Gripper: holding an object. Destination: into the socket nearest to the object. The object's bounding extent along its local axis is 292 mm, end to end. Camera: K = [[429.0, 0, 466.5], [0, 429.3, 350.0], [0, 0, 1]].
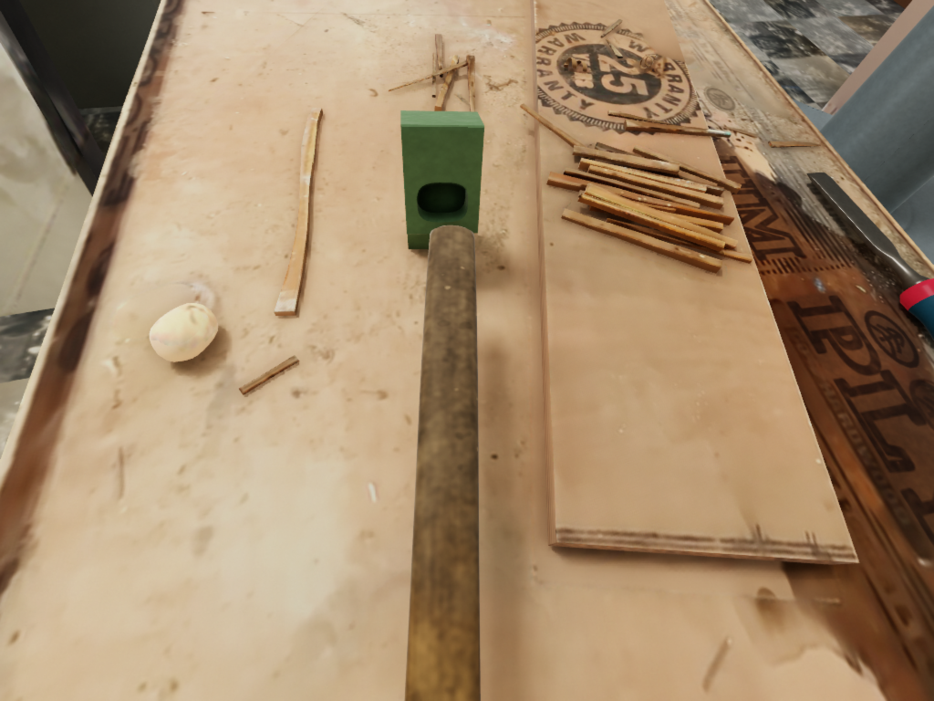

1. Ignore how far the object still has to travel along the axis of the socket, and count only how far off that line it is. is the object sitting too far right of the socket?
yes
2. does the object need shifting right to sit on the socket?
no
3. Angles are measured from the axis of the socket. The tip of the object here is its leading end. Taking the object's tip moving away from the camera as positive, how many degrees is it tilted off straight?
-17.8°
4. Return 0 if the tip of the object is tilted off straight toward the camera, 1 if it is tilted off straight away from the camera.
0
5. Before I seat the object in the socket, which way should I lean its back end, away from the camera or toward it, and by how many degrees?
Toward the camera, by 17.8 degrees.
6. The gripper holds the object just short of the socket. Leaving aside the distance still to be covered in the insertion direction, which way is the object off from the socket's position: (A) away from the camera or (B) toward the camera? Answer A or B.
A
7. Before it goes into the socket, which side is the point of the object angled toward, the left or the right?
It's angled toward the right.
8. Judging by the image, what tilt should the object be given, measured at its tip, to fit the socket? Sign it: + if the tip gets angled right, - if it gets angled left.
-8.6°
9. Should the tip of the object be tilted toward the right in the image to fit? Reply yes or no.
no
